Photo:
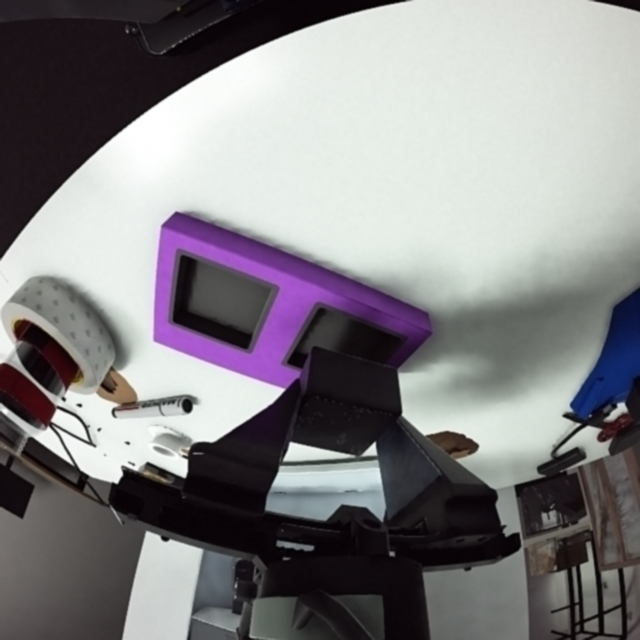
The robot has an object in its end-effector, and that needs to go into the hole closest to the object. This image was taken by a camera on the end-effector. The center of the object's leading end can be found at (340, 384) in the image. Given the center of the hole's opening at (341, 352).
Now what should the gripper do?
Swing the object's tail end 3° away from the viewer, pivoting on its leading end. Turn it 6° clockwise, as seen from its tail end. Move the object 8 mm toward the viewer. Then slide it straight in.
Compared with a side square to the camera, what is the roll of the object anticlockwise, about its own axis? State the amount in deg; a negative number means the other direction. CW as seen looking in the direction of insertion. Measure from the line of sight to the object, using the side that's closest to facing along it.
-19
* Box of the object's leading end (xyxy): [289, 343, 398, 415]
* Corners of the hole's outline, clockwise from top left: (319, 306), (402, 338), (357, 386), (286, 363)
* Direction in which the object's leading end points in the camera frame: [0.08, -0.64, 0.77]
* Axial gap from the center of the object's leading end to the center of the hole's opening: 17 mm
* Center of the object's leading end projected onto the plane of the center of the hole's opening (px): (341, 361)
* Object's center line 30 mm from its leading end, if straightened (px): (337, 431)
